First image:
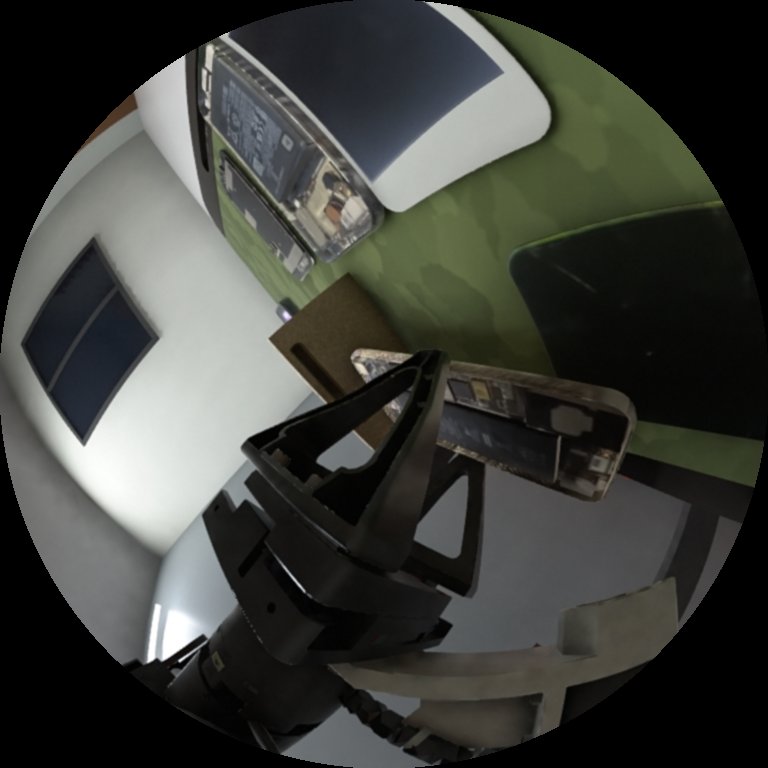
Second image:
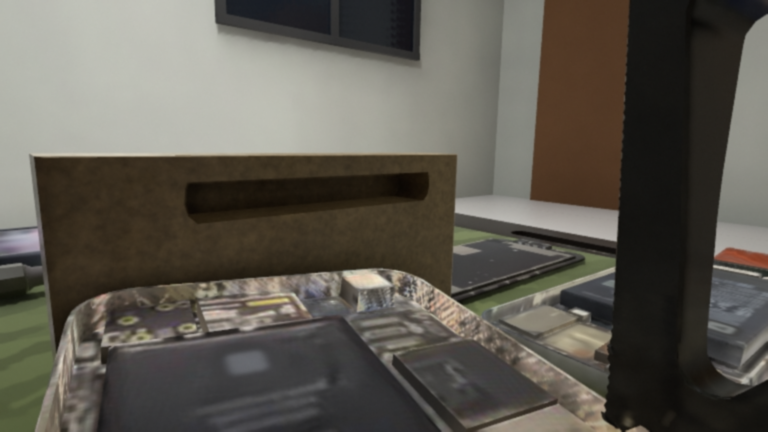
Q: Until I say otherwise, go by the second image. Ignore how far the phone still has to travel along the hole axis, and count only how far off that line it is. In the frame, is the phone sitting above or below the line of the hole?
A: Below
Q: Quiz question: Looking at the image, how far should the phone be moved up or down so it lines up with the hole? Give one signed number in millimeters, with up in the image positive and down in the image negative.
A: +24.8 mm
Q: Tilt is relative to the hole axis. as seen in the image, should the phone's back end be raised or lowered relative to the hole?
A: it should be raised.
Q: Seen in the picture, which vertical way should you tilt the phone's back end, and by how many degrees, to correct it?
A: Up, 10°
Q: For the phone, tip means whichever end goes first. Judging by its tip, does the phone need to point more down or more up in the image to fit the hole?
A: down
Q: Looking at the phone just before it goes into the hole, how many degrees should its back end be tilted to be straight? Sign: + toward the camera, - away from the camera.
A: -9°
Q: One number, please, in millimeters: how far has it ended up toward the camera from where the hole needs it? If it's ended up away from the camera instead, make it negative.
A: +11.6 mm
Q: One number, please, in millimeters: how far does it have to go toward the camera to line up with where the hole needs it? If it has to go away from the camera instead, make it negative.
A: -11.6 mm
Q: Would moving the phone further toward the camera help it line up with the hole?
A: No
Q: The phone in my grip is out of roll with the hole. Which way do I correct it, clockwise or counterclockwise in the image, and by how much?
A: Counterclockwise, by 3°.
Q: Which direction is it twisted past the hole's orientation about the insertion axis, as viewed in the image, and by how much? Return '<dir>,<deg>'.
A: clockwise,3
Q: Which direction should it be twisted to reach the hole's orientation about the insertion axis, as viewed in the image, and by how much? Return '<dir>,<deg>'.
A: counterclockwise,3
